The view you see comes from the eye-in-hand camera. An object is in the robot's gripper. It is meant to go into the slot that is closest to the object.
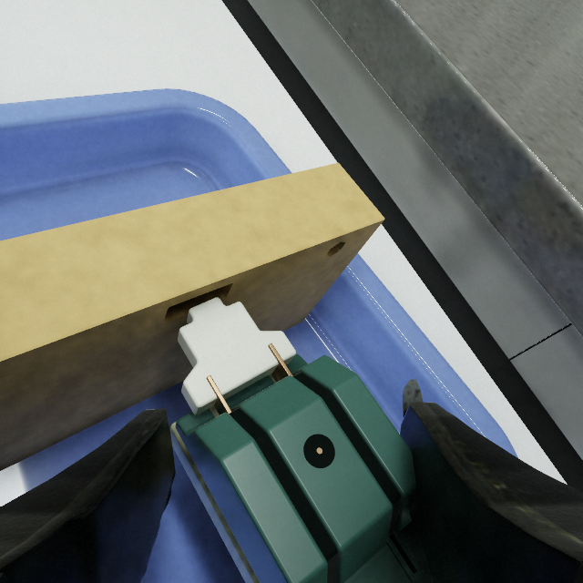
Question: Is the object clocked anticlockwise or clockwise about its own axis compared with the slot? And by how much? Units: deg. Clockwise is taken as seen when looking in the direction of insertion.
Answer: 7° anticlockwise
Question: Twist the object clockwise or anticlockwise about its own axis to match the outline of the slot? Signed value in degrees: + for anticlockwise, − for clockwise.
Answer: -7
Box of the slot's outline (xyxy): [162, 282, 233, 324]
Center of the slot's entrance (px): (198, 302)
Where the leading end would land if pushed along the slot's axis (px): (200, 306)
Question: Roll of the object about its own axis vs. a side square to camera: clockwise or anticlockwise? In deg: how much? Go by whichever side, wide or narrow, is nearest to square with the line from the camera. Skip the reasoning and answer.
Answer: 20° clockwise
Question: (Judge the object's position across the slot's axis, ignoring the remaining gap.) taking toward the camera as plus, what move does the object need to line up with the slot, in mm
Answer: +3.3 mm
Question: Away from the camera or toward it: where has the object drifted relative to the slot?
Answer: Away from it
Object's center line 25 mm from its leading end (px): (246, 380)
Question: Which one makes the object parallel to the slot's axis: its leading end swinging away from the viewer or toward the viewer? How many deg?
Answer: 0°
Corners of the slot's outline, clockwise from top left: (168, 307), (233, 282), (225, 299), (162, 324)
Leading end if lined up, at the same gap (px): (199, 304)
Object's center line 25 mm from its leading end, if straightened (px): (247, 380)
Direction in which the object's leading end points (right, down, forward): [-0.55, -0.79, 0.29]
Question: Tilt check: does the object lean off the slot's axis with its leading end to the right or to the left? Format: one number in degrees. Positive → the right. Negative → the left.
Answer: 1
